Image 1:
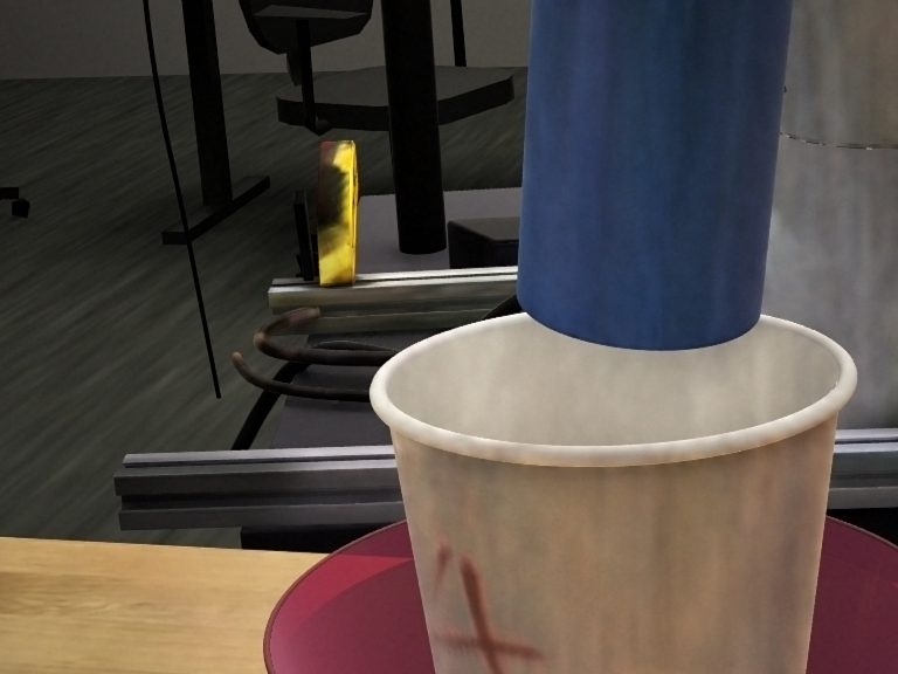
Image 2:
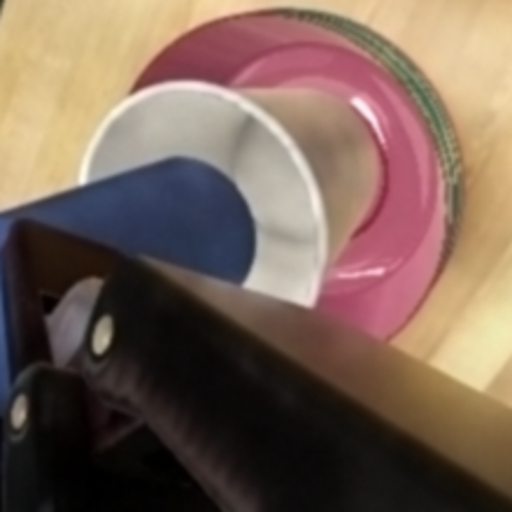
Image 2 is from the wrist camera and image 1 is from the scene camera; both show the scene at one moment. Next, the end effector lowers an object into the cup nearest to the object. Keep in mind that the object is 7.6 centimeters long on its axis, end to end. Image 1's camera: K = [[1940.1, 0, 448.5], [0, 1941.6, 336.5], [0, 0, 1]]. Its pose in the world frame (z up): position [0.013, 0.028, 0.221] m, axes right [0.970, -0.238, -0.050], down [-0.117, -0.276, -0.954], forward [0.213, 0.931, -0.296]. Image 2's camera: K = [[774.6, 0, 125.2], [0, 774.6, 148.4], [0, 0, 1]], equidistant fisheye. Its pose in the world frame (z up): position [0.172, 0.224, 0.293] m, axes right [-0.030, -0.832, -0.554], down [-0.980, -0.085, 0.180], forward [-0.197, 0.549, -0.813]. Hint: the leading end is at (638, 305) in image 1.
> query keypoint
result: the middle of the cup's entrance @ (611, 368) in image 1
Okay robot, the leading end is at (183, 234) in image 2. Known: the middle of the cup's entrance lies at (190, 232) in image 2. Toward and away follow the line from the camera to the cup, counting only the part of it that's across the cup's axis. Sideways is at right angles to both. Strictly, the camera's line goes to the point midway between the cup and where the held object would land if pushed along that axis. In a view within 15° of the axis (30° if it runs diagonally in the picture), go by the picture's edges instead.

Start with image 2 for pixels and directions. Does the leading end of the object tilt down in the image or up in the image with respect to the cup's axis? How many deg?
0.1° down

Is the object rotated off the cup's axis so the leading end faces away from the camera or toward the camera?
away

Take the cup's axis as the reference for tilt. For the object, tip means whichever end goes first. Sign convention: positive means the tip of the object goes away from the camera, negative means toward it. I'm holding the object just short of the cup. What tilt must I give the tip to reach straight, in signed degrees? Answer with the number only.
-8.0

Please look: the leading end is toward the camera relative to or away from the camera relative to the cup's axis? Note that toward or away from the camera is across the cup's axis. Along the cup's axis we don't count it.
toward

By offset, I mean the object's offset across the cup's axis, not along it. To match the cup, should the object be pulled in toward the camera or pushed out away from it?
Pushed out
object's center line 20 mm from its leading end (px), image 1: (649, 189)
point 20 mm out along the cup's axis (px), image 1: (608, 252)
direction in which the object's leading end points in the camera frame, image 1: [-0.05, 0.92, 0.38]
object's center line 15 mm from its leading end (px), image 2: (158, 247)
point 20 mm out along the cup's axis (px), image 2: (151, 254)
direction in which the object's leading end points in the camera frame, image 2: [0.45, -0.11, 0.88]
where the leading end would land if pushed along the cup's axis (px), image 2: (205, 222)
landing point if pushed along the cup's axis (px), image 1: (639, 373)

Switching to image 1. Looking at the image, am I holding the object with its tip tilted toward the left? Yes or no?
Yes

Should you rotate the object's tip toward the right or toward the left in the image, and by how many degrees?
Toward the right, 6.3°
